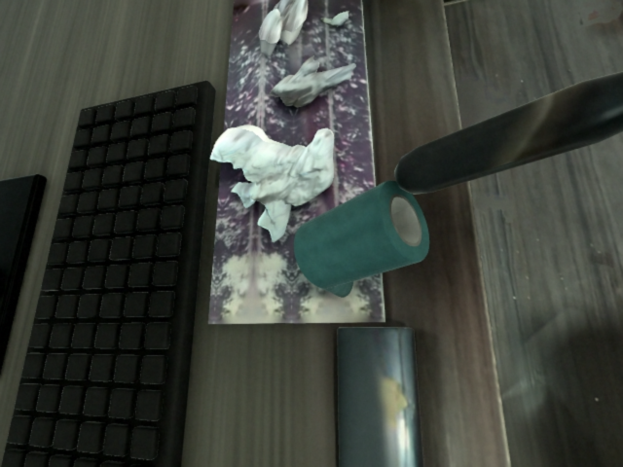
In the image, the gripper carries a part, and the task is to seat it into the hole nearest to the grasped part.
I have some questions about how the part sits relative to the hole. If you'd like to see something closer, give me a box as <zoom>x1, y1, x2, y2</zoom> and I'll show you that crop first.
<zoom>230, 0, 570, 340</zoom>
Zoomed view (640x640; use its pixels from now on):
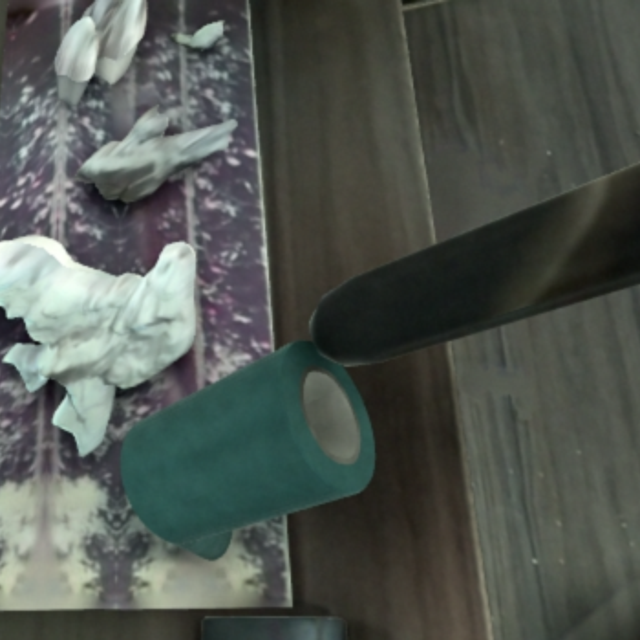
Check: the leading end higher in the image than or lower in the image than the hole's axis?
Higher
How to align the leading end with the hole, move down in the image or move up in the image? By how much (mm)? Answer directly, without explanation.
Down, 17.0 mm
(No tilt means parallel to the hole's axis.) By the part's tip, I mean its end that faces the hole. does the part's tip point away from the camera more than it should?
no
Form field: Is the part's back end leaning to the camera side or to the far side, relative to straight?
The back end leans 3° to the far side.
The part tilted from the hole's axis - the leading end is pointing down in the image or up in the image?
Up
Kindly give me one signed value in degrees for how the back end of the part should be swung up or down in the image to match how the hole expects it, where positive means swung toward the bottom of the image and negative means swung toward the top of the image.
-7°
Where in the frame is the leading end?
(315, 337)
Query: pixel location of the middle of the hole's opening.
(331, 414)
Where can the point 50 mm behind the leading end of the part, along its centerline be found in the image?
(575, 247)
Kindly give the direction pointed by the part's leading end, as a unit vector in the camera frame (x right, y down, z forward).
[-0.75, 0.21, 0.63]
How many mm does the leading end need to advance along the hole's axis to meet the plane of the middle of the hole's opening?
2.6 mm
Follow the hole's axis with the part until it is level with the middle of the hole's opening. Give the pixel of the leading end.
(306, 342)
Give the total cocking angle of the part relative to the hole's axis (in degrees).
8°
